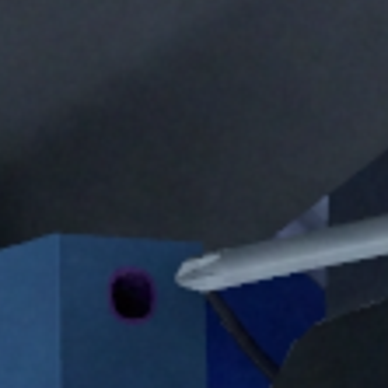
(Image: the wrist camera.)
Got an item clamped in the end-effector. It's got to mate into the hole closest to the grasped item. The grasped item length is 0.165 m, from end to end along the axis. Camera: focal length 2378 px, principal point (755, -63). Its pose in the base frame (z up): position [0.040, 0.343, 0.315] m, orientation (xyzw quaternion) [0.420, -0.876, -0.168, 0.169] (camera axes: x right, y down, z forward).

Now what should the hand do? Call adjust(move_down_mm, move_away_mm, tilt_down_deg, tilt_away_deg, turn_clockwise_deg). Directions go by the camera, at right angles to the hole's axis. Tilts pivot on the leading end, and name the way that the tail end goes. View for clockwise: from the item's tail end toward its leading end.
adjust(0.6, 0.5, -2, 2, 0)

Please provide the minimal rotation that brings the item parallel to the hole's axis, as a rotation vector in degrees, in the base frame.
[2, 0, 0]

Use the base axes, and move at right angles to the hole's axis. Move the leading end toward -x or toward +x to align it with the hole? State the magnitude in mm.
-x, 0.8 mm

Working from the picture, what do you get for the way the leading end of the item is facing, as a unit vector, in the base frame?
[0.01, 0.81, -0.59]

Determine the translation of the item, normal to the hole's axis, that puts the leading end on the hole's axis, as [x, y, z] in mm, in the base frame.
[-0.8, 0.0, 0.0]
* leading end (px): (180, 277)
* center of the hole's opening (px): (132, 295)
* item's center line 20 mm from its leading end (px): (281, 256)
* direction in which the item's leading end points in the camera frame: [-0.74, 0.22, 0.64]
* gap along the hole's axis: 10.7 mm
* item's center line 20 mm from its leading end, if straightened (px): (283, 249)
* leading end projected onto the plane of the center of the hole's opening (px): (127, 292)
